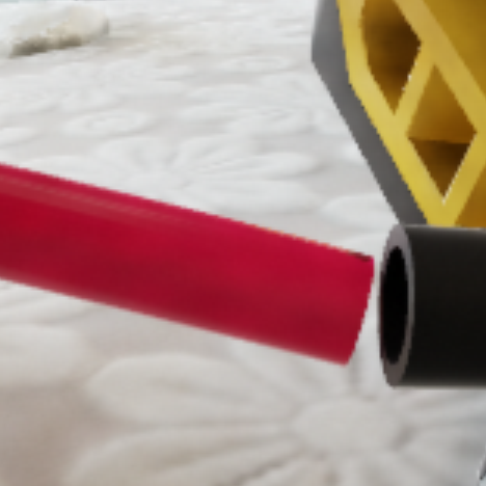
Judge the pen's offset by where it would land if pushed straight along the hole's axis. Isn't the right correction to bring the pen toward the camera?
Yes
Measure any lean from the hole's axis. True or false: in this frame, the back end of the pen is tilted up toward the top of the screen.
True
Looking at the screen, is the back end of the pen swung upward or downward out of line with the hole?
upward
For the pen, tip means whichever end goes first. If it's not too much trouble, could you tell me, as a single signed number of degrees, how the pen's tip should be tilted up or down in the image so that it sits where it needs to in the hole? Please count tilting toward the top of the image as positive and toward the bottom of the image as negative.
+13°
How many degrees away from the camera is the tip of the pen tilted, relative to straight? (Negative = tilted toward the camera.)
-4°
